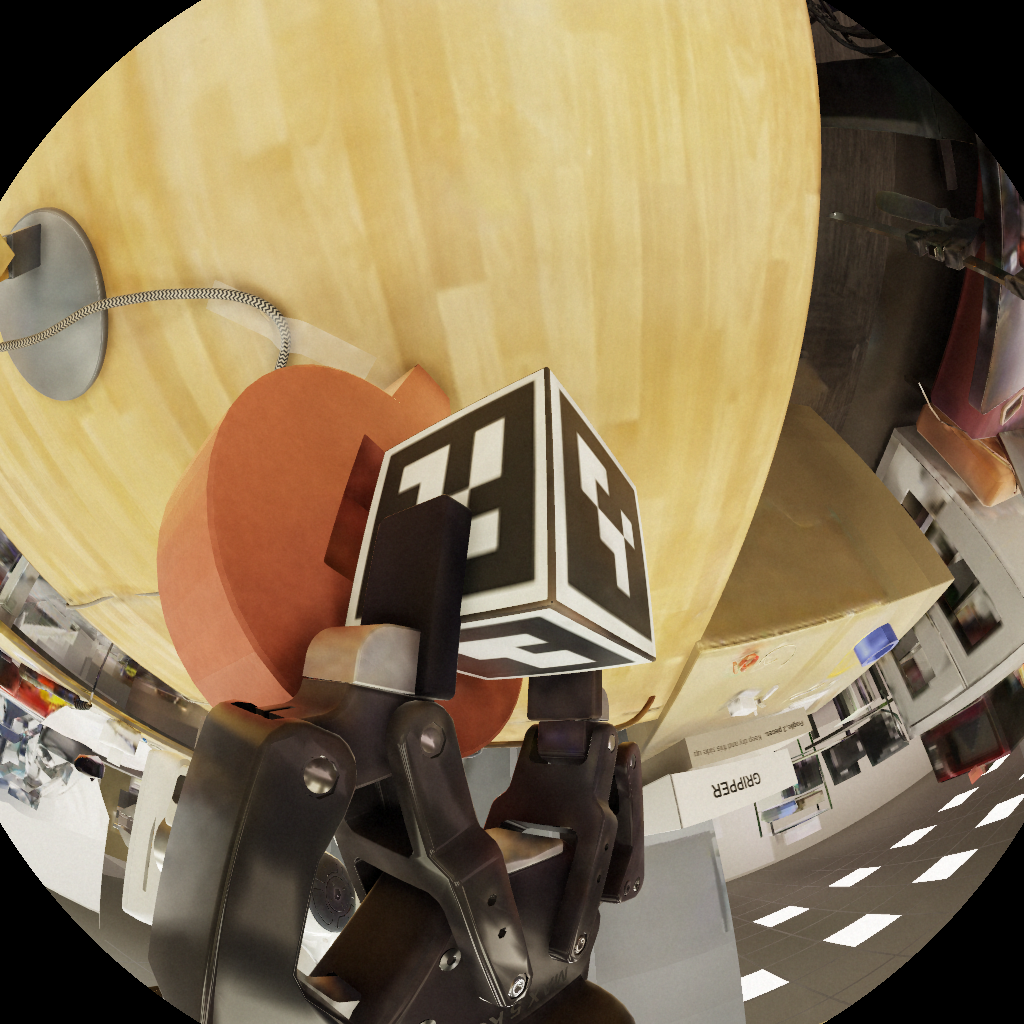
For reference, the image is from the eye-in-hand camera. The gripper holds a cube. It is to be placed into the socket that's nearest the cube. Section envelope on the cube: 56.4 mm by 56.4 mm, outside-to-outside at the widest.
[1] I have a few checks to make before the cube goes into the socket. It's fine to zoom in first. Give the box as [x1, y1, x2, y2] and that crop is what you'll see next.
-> [150, 380, 700, 930]
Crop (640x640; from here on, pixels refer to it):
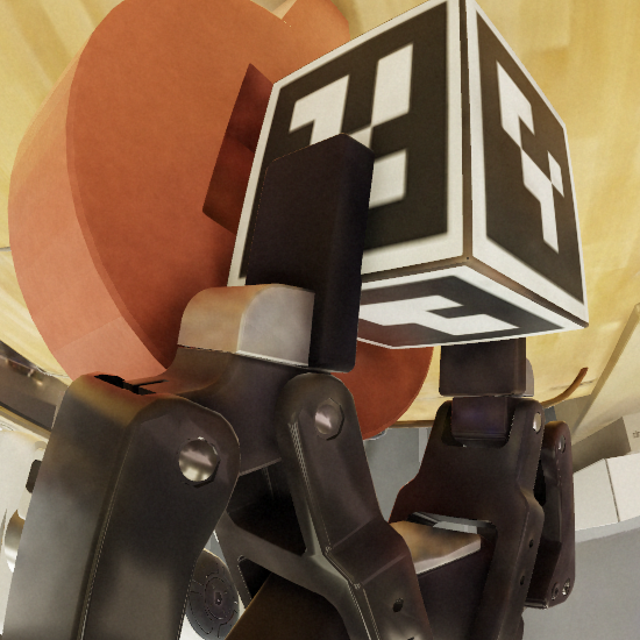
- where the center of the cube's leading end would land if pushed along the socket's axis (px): (309, 235)

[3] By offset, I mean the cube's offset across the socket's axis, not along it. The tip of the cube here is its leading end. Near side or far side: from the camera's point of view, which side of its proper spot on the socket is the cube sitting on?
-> Near side

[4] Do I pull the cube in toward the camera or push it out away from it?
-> Push it out away from the camera, 9.4 mm.

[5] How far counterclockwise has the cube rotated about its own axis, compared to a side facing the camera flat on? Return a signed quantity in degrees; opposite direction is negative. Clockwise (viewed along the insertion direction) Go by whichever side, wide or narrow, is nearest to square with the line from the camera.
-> -32
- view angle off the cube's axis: 48 degrees
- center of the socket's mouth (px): (304, 185)

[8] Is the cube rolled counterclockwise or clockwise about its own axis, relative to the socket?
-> counterclockwise

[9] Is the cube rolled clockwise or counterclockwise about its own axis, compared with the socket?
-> counterclockwise
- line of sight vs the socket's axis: 57 degrees

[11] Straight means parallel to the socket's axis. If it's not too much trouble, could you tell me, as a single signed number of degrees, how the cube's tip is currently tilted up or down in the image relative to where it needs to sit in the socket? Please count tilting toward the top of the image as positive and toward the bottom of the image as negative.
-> +8°

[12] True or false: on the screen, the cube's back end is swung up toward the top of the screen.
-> False
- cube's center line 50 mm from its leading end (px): (507, 175)

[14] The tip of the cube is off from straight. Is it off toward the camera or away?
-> away

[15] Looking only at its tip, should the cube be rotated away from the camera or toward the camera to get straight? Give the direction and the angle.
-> Toward the camera, 11°
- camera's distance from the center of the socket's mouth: 13.9 cm
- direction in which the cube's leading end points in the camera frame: [-0.82, 0.28, 0.50]
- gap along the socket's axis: 8.2 mm
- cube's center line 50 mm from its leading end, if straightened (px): (503, 136)
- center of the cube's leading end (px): (332, 224)
